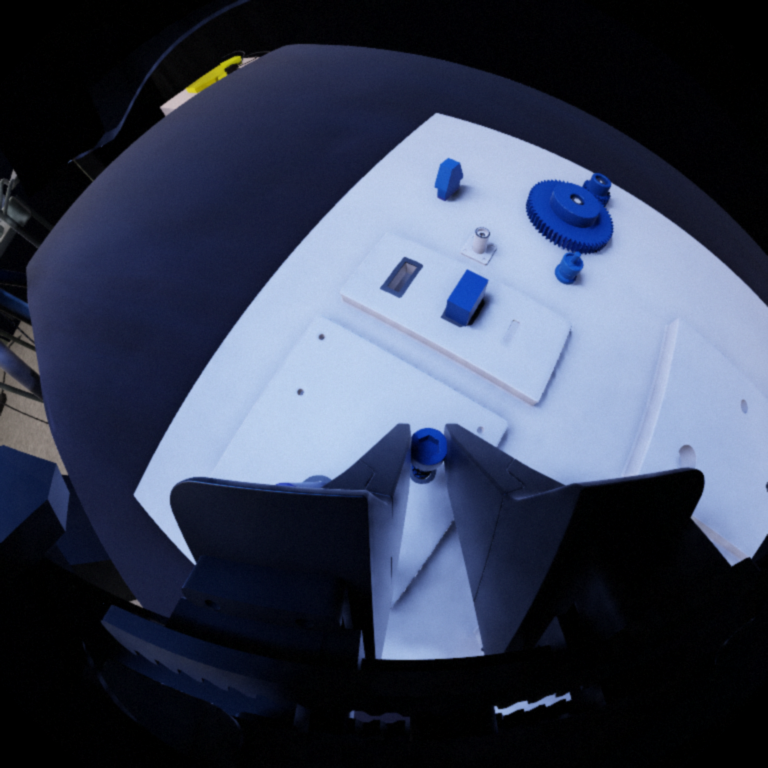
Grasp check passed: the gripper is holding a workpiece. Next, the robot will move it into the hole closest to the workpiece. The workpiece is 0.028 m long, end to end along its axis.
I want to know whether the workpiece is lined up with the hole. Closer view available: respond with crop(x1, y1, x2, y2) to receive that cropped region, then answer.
crop(370, 400, 470, 500)
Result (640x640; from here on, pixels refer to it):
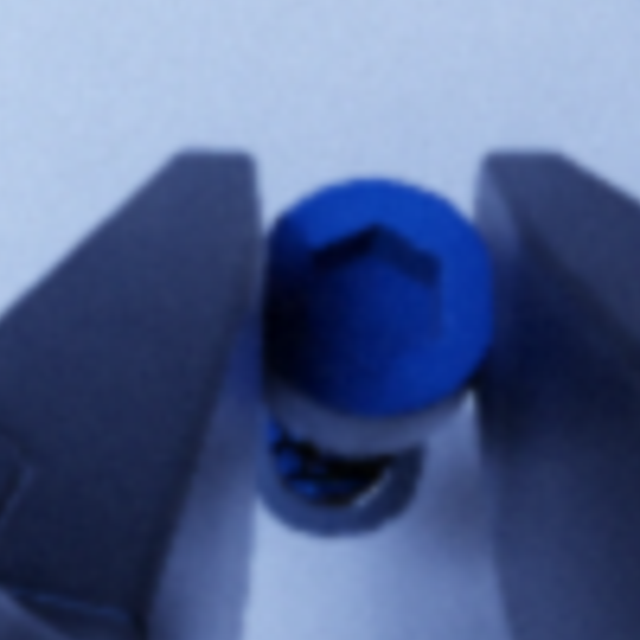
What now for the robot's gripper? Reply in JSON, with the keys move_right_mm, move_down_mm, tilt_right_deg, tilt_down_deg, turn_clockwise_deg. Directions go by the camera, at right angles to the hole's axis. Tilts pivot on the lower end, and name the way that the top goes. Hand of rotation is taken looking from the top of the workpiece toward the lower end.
{"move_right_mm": 0.2, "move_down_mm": 0.1, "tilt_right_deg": -4, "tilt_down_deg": 13, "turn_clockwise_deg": 0}
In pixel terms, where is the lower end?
(332, 438)
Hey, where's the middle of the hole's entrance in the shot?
(332, 445)
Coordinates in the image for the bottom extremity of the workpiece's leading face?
(334, 502)
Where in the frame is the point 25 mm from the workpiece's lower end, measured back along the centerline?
(369, 314)
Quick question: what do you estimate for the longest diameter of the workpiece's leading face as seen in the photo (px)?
132 px
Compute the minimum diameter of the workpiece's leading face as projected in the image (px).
126 px
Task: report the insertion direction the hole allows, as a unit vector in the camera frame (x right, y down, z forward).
[0.10, 0.27, 0.96]
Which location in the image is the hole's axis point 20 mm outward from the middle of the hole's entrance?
(335, 438)
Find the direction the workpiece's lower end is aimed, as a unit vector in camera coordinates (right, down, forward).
[0.03, 0.48, 0.88]
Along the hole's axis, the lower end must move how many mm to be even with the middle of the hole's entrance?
Hard to tell when looking along the axis: probably 5 to 21 mm. A side view would help.
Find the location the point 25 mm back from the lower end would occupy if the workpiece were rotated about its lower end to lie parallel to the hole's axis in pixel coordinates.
(337, 425)
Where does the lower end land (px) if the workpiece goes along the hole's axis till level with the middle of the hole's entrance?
(330, 444)
